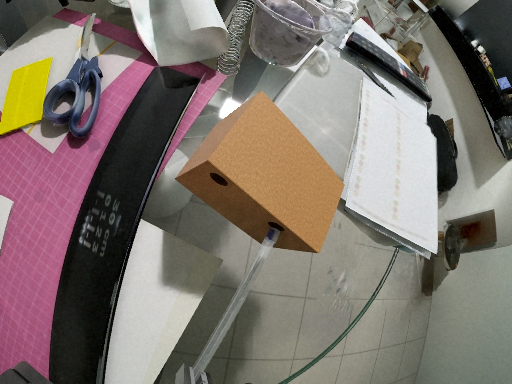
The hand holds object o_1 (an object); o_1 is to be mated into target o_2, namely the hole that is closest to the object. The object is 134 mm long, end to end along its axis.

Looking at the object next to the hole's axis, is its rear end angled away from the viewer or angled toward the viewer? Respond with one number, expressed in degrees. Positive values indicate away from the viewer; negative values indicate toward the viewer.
-0.9
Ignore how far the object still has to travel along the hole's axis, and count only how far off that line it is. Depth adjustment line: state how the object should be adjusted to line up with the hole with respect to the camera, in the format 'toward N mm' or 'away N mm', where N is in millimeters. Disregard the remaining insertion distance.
toward 7 mm
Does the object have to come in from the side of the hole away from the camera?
Yes
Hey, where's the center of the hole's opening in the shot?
(276, 226)
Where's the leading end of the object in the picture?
(275, 229)
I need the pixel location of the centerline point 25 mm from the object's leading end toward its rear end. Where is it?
(258, 261)
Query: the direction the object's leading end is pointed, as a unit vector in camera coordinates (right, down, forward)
[0.45, -0.79, 0.42]
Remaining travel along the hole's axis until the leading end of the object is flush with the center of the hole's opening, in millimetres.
0 mm
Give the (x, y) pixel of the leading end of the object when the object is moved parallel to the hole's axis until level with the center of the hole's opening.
(275, 229)
